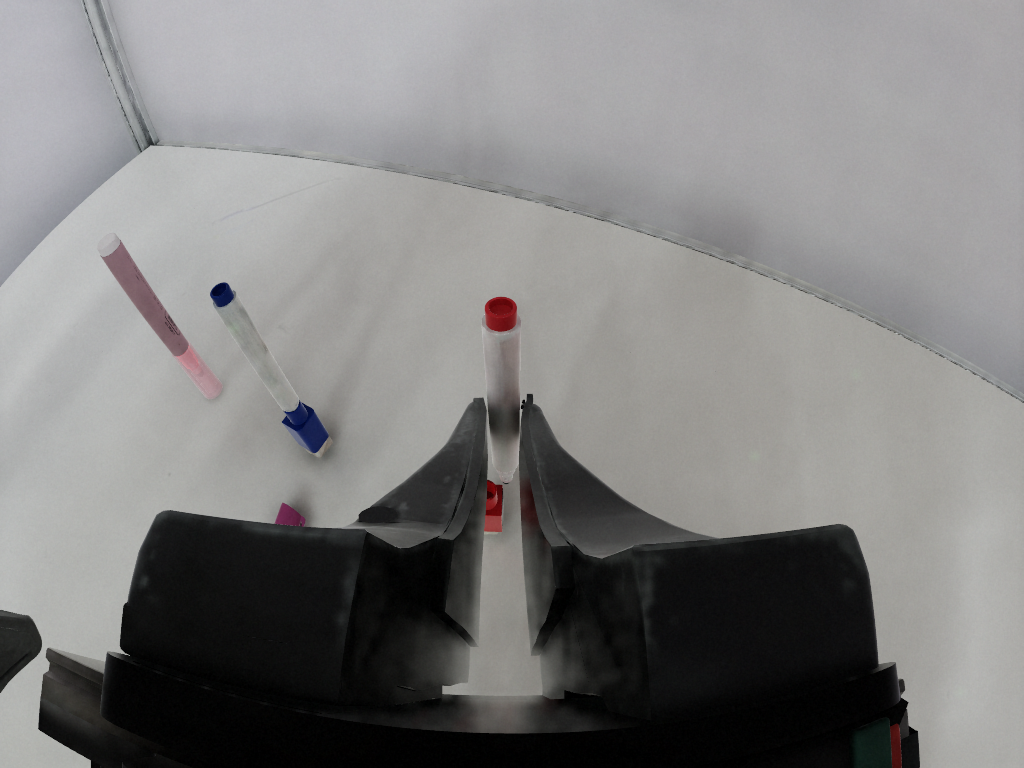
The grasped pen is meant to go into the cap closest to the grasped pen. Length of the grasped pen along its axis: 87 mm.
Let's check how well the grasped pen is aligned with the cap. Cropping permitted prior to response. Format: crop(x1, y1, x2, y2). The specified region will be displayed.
crop(460, 430, 560, 530)
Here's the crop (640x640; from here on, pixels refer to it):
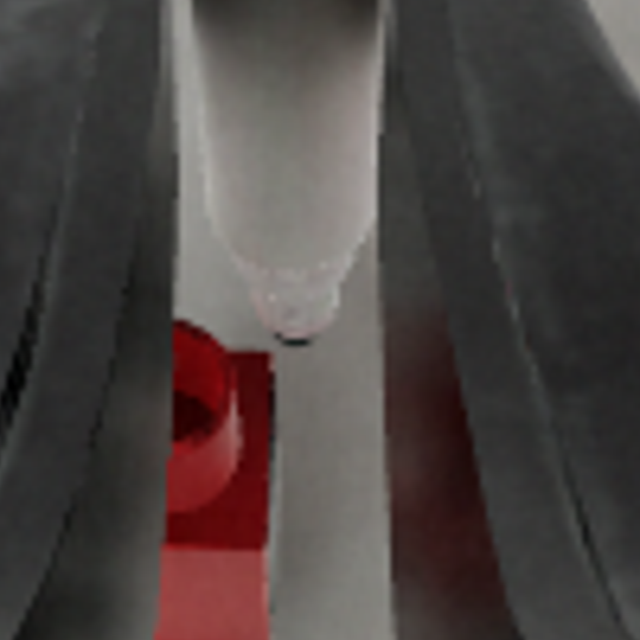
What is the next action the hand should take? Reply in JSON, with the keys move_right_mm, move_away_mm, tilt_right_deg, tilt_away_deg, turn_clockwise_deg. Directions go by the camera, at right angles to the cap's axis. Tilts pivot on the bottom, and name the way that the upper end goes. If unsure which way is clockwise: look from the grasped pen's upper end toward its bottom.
{"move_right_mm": -8.2, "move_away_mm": -2.3, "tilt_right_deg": 0, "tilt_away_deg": -5, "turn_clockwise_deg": 0}
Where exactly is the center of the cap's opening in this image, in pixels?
(158, 384)
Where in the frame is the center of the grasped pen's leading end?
(296, 331)
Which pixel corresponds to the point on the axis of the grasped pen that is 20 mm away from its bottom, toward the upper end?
(290, 158)
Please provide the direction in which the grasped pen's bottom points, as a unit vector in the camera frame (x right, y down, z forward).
[0.01, 0.63, 0.78]
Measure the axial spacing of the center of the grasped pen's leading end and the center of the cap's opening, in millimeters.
1.3
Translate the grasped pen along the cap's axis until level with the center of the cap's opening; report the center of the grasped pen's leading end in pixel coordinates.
(296, 339)
